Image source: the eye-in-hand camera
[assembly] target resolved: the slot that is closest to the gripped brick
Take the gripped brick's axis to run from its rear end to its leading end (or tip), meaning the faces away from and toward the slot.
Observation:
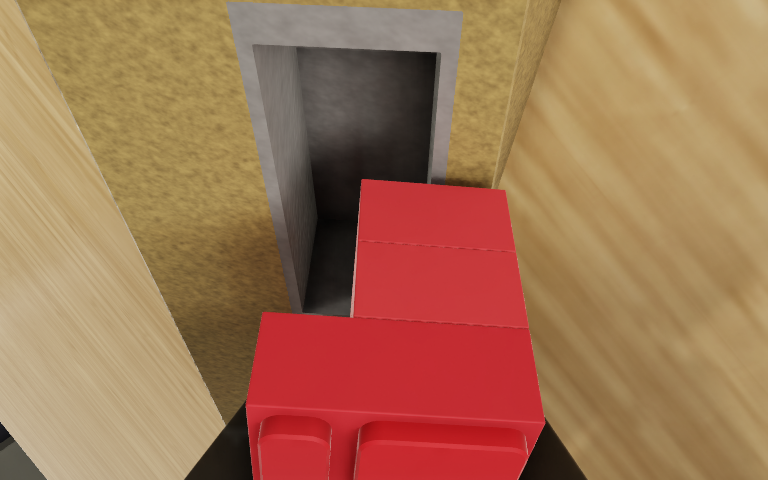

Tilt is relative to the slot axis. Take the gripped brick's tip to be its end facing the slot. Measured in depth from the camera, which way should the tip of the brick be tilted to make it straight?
Toward the camera

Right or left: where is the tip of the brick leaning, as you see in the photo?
left

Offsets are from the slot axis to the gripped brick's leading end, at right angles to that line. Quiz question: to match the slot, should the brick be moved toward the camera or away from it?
Toward it

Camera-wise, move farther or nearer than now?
Nearer

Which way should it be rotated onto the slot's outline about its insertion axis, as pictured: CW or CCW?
CCW

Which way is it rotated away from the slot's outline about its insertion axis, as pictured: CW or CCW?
CW

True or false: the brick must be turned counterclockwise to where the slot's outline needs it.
True

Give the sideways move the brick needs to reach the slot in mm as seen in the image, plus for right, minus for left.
-8 mm

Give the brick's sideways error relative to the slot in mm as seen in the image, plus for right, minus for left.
+8 mm
